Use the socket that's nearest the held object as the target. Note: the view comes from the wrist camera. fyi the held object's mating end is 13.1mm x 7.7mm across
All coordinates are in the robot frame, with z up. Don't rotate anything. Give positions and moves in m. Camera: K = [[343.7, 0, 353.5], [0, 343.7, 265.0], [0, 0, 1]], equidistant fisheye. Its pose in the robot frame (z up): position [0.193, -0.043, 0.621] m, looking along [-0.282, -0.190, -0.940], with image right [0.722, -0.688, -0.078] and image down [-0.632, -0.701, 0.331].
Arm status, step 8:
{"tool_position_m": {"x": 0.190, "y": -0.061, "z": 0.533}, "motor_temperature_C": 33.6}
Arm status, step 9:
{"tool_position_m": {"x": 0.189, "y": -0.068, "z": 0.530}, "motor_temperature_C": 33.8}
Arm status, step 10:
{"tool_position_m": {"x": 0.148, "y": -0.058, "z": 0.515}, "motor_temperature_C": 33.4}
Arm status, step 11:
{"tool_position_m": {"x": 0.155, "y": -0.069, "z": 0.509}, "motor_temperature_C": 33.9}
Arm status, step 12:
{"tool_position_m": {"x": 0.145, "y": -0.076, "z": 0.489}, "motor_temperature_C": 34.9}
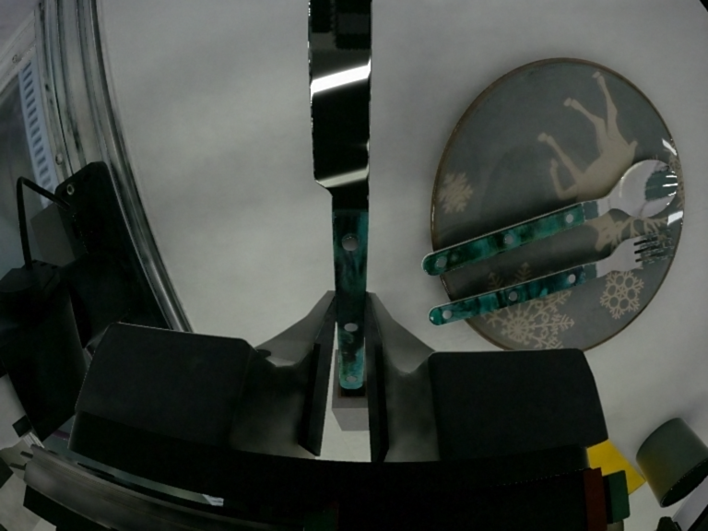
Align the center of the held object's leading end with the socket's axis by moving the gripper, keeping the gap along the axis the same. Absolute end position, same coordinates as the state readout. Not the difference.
{"x": 0.145, "y": -0.077, "z": 0.490}
